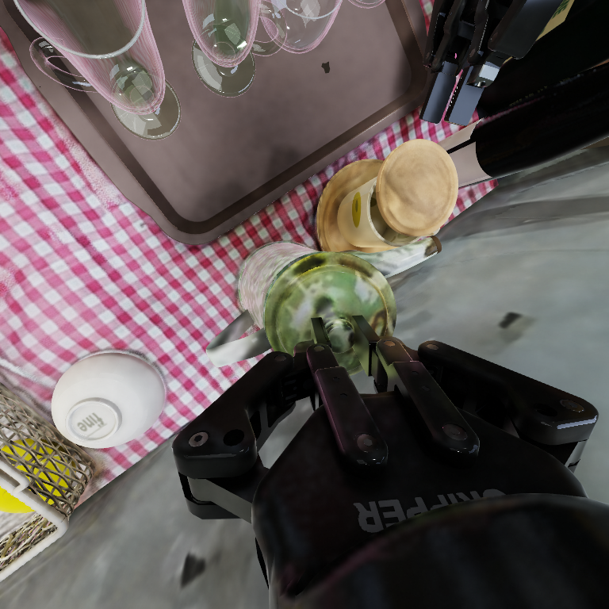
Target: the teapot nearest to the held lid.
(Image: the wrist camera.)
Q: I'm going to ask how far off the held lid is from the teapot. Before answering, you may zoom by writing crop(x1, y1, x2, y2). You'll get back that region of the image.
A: crop(170, 200, 400, 430)
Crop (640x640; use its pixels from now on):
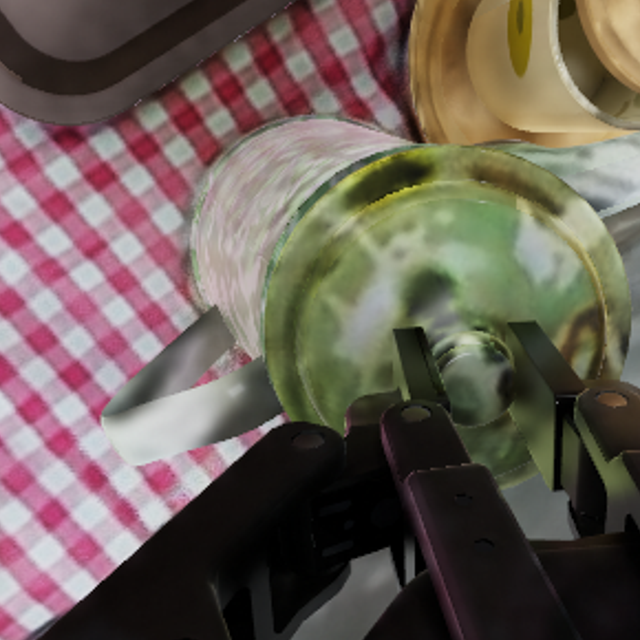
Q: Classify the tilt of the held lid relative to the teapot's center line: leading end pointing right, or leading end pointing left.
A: Right
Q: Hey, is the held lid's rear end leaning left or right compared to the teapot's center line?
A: Left
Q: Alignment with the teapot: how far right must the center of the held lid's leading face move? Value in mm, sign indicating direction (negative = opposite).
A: 0.1
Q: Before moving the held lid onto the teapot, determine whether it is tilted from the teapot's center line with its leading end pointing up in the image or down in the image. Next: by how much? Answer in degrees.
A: Up, 7°
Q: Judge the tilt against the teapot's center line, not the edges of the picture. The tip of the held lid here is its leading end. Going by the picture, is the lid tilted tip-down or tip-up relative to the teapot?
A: tip-up
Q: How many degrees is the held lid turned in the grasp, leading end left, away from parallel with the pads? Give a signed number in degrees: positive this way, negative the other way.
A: 0
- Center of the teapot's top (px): (429, 320)
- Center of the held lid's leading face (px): (448, 332)
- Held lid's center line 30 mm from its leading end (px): (470, 381)
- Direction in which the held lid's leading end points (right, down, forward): [-0.07, -0.31, 0.95]
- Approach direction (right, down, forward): [-0.25, -0.18, 0.95]
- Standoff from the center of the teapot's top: 15.5 mm
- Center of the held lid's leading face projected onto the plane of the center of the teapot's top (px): (429, 319)
